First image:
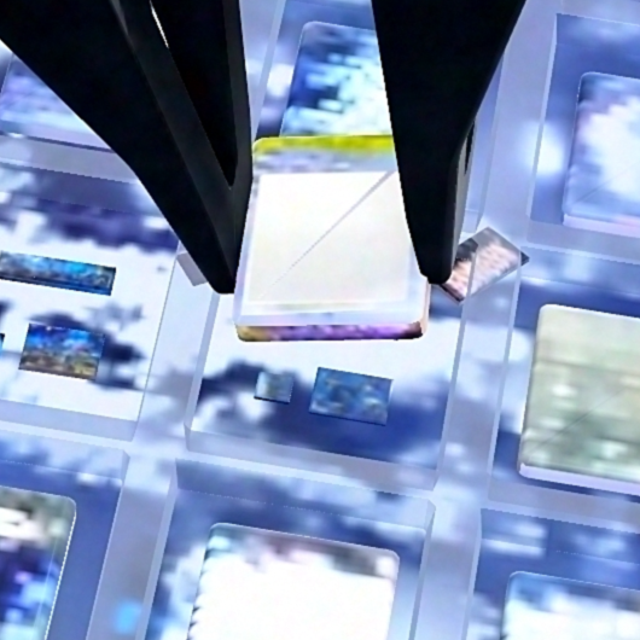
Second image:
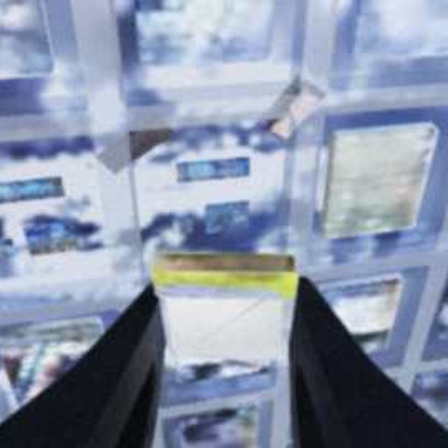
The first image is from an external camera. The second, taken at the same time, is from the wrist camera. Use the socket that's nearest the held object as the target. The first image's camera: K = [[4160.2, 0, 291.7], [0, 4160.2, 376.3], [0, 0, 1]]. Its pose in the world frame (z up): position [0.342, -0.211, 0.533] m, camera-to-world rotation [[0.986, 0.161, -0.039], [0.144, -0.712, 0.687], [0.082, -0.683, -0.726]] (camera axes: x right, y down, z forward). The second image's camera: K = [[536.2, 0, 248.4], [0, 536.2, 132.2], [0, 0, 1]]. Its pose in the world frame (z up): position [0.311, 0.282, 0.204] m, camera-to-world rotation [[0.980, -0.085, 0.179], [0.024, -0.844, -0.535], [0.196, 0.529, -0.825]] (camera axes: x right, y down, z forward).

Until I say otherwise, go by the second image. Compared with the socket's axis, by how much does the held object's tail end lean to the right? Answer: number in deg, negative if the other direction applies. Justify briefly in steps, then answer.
Leading end at (228, 298)
10 mm back along its center line: (225, 345)
If it were straight, that would be at (237, 340)
The difference has a component of 12.5 px to the left
At about 5.37 px/mm, that's 12.5 / 5.37 = 2.3 mm
Its tail end leans asin(2.3 / 10) = 13° that way, so its leading end points to the right
Answer: -13

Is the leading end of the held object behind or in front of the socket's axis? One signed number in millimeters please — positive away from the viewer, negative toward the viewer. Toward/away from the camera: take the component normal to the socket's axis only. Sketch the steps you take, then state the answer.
The second image: leading end at (228, 298), socket at (214, 210)
The first image: leading end at (340, 248), socket at (334, 331)
Let g be the gap along the axis, d the offset away from the second image's camera, and s the offset to the right in the second image
s ≈ -1.1 mm
In the second image it looks 17.8 mm out along the axis: 0.66 g + 0.75 d + 0.01 s = 17.8
In the first image it looks 11.5 mm out along the axis: 0.7 g - 0.71 d + 0.08 s = 11.5
Solving: g = 21.5 mm, d = 4.9 mm
Answer: 4.9

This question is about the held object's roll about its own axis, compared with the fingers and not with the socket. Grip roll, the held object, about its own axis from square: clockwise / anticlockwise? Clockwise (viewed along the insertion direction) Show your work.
Across its leading end, its midline runs from (163, 297) to (293, 299)
Square in the fingers, that would run from (163, 295) to (293, 300)
So it's rolled about 3° anticlockwise
Answer: Anticlockwise

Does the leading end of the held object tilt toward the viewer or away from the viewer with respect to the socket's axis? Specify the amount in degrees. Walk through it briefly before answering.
If it were straight, the held object would be seen about 50° from end-on
It's seen about 59° from end-on
Its tail end leans 59 - 50 = 9° away from the viewer, so its leading end points toward the viewer
Answer: Toward, 9 degrees

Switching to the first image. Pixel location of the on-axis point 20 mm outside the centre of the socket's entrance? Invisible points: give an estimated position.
(347, 231)

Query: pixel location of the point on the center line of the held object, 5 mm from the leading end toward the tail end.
(335, 226)

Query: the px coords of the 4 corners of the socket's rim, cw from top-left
(232, 199), (480, 239), (442, 471), (181, 428)

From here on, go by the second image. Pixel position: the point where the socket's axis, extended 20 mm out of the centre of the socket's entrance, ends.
(229, 274)

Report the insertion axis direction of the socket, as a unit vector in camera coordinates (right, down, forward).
[-0.20, -0.53, 0.83]

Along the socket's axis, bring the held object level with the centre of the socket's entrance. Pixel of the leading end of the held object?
(213, 226)

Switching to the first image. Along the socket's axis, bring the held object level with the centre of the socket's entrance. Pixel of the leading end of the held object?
(326, 355)

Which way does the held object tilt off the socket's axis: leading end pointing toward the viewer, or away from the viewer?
Away

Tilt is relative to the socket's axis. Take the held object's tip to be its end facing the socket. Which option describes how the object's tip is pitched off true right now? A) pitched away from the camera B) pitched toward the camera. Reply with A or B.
A
